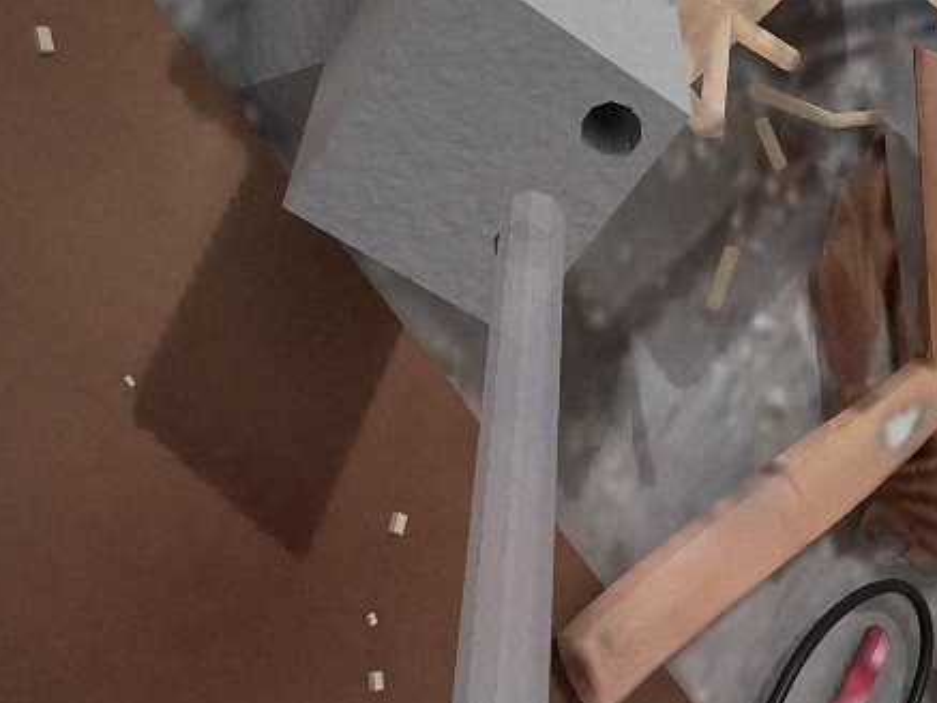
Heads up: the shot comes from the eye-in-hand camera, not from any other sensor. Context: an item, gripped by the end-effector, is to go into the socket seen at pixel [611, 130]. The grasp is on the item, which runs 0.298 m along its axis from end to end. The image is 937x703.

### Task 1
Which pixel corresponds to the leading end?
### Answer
(533, 218)
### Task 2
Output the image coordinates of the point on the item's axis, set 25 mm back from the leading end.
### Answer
(524, 346)
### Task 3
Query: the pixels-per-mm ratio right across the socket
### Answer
7.8
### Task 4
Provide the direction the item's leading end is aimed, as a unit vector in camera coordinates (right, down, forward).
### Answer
[-0.04, -0.65, 0.76]
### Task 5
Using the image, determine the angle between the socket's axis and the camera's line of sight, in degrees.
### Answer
26°
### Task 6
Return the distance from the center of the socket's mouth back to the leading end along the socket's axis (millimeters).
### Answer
30.4 mm
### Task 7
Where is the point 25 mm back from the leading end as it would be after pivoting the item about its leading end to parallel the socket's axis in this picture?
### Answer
(528, 346)
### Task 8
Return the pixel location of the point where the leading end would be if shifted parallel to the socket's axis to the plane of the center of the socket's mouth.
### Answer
(537, 98)
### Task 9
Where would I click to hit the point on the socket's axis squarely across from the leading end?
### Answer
(617, 253)
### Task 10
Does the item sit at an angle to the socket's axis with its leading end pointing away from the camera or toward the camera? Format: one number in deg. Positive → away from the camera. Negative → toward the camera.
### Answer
0
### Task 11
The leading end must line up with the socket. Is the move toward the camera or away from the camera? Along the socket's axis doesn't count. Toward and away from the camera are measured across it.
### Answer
away
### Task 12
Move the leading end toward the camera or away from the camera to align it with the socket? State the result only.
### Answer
away
